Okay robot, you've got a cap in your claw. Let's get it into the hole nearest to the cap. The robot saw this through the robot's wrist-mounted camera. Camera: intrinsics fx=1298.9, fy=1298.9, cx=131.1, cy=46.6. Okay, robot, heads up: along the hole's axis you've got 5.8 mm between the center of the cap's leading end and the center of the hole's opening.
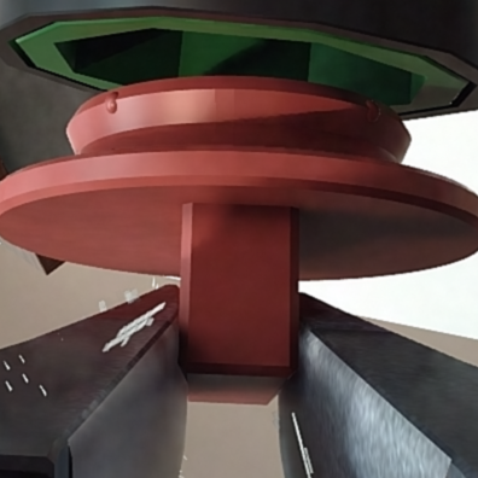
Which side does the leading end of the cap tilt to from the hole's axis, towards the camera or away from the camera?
Away
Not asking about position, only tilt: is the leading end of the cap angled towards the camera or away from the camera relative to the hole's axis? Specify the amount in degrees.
7° away
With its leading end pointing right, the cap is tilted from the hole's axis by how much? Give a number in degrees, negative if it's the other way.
-4
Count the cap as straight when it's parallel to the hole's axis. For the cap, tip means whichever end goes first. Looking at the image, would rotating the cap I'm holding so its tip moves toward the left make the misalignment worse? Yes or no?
Yes
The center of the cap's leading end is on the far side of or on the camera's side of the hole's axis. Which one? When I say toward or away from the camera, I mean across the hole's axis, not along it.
Far side
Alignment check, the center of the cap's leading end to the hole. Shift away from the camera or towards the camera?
Towards
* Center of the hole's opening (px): (237,75)
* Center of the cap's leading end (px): (237,126)
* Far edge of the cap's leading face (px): (234,168)
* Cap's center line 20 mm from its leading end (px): (233,293)
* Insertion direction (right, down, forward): [0.11, -0.97, 0.20]
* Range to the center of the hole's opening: 15.6 cm
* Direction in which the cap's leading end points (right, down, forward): [0.05, -0.94, 0.33]
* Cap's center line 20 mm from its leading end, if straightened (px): (221,294)
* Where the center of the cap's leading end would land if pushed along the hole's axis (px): (241,79)
